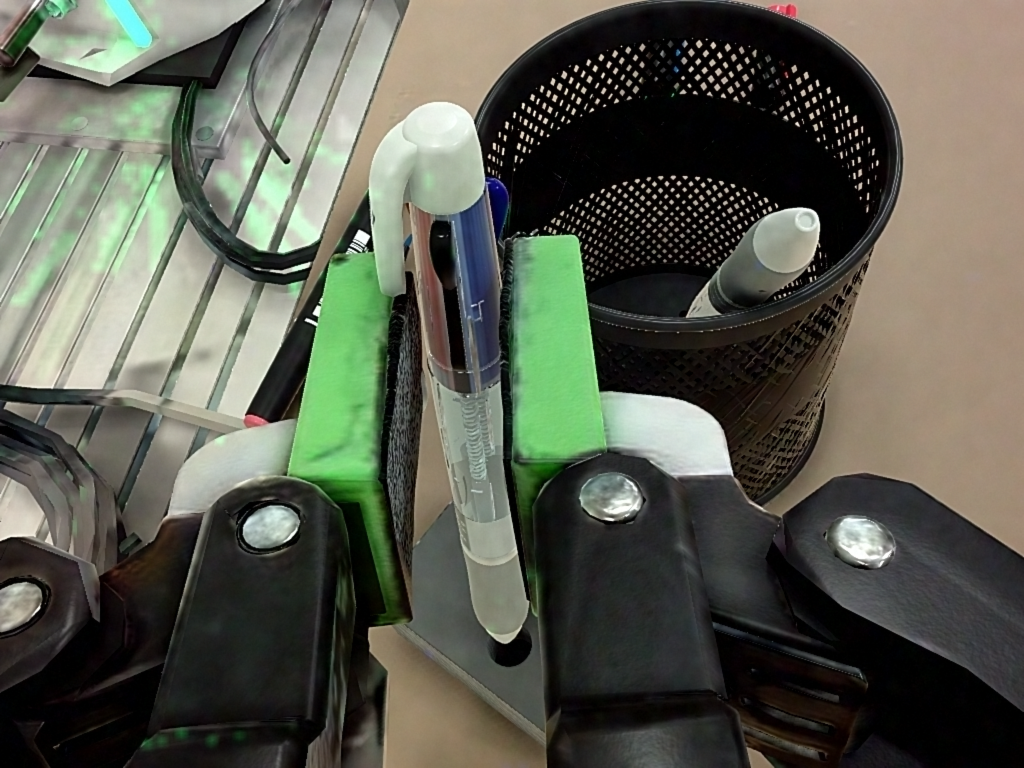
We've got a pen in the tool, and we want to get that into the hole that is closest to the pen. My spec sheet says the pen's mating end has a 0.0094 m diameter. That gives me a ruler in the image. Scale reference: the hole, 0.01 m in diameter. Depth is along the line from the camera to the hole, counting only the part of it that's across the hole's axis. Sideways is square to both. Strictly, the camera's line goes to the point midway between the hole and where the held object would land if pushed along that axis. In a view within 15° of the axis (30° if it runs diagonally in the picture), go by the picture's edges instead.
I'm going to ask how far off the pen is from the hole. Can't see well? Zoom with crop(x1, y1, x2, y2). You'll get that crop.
crop(460, 590, 570, 700)
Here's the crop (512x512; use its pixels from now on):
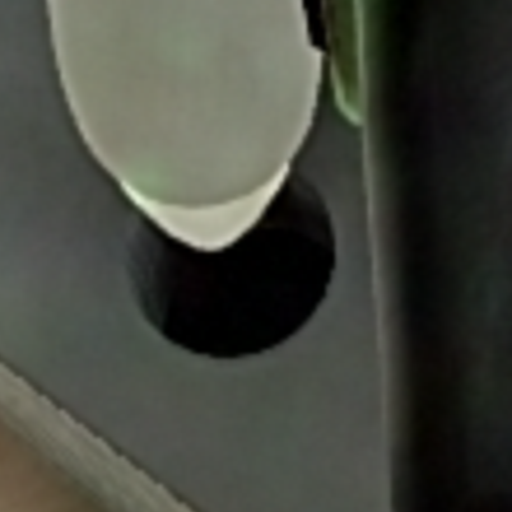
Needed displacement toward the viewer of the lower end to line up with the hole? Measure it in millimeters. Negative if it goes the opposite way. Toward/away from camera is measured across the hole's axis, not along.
0
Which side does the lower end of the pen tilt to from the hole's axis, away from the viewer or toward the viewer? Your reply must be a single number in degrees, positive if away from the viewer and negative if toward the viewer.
-1
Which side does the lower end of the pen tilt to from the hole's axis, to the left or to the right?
left
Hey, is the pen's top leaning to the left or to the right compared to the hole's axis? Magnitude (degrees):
6° right
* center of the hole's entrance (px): (228,249)
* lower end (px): (210,215)
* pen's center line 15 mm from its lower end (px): (195,99)
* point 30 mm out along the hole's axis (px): (142,57)
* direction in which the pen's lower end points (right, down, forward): [0.04, 0.54, 0.84]
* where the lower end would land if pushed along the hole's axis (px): (227,252)
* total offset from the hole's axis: 0 mm
